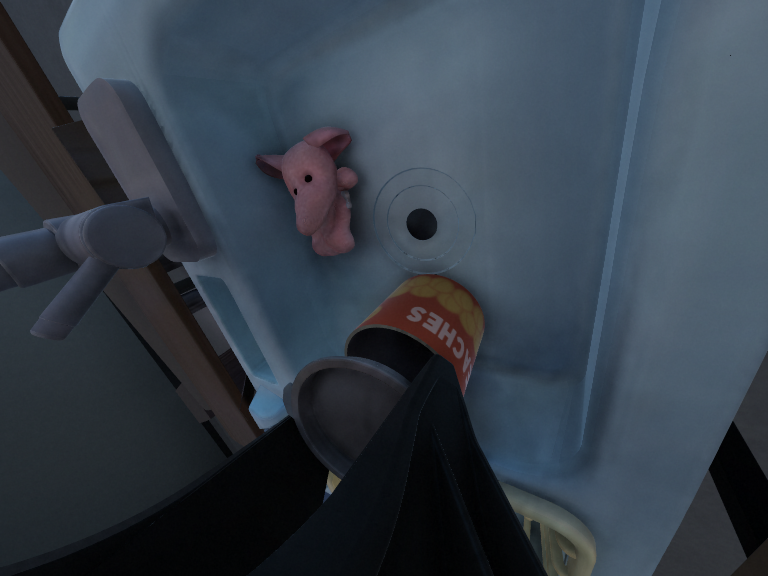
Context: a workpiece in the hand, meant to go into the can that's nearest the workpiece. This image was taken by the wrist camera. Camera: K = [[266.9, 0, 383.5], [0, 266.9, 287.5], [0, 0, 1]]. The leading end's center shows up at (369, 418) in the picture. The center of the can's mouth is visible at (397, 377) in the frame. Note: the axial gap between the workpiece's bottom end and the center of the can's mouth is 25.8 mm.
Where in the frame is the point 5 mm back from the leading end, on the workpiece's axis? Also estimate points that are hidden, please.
(363, 427)
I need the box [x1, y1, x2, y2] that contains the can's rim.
[347, 327, 457, 421]
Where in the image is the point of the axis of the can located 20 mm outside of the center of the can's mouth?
(376, 411)
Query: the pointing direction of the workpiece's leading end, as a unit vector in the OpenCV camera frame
[0.40, -0.32, 0.86]
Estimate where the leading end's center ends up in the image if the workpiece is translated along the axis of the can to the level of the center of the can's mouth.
(397, 373)
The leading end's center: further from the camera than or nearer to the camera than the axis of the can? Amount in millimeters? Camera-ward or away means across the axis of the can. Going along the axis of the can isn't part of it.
Nearer, 3 mm
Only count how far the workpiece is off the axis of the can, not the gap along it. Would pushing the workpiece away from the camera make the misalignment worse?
No
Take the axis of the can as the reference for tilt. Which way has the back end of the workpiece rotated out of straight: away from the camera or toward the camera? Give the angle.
Toward the camera, 12°
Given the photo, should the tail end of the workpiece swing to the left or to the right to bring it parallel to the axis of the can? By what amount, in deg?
Left, 1°
